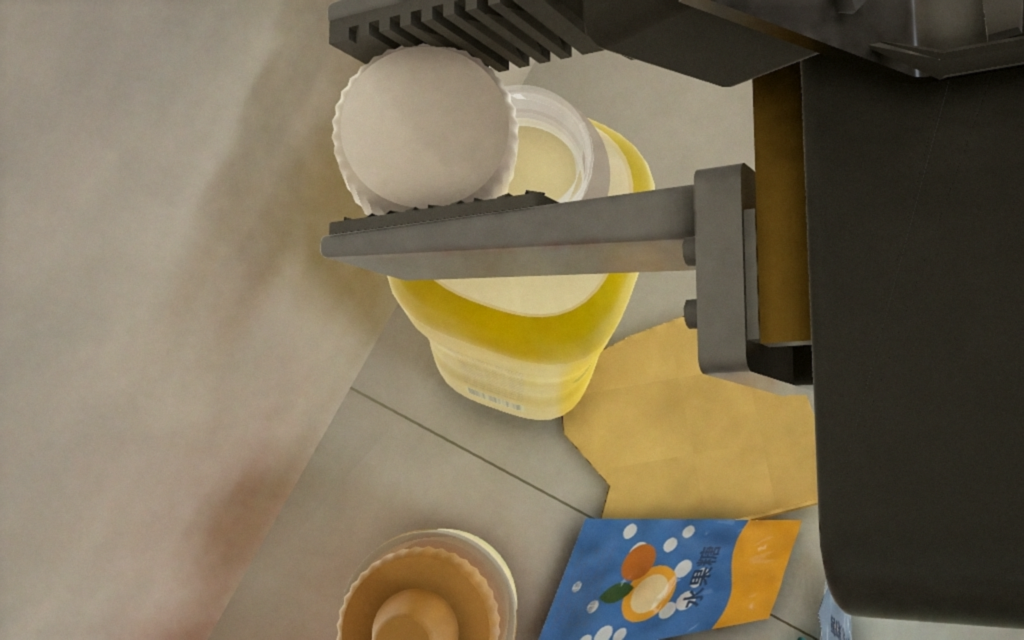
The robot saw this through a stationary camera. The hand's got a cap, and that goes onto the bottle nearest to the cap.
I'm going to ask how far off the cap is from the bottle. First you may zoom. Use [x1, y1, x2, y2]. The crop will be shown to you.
[150, 0, 700, 550]
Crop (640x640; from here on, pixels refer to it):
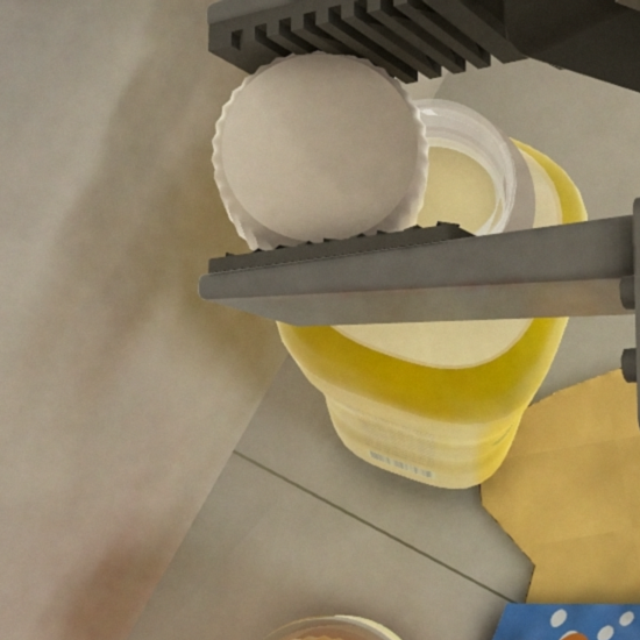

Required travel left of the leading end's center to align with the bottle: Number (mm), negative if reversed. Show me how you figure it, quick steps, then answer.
Leading end at (324, 181), bottle at (430, 176)
Gap along the axis ≈ 4.4 mm
Pushed straight on, it lands at (327, 190)
Its miss has a component of 104.8 px left
Scale that way ≈ 6.54 px/mm
Offset = 104.8 / 6.54 = 16.0 mm
Final answer: -16.0

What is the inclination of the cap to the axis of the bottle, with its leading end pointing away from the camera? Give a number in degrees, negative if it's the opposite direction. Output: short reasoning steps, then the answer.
If it were straight, the cap would be seen about 19° from end-on
It's seen about 18° from end-on
Its top leans 19 - 18 = 1° towards the camera, so its leading end points away from the camera
Final answer: 1

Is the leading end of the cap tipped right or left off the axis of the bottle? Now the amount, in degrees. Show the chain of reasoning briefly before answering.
Leading end at (324, 181)
10 mm back along its center line: (321, 159)
If it were straight, that would be at (318, 158)
The difference has a component of 2.7 px right
At about 7.05 px/mm, that's 2.7 / 7.05 = 0.4 mm
Its top leans asin(0.4 / 10) = 2° that way, so its leading end points left
Final answer: 2° left

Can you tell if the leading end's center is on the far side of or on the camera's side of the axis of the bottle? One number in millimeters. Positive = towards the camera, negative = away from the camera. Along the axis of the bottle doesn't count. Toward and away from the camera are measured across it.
0.0
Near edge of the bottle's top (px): (442, 256)
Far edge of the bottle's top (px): (419, 98)
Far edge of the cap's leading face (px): (312, 85)
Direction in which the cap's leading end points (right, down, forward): [-0.03, 0.16, 0.99]
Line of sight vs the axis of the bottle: 19°
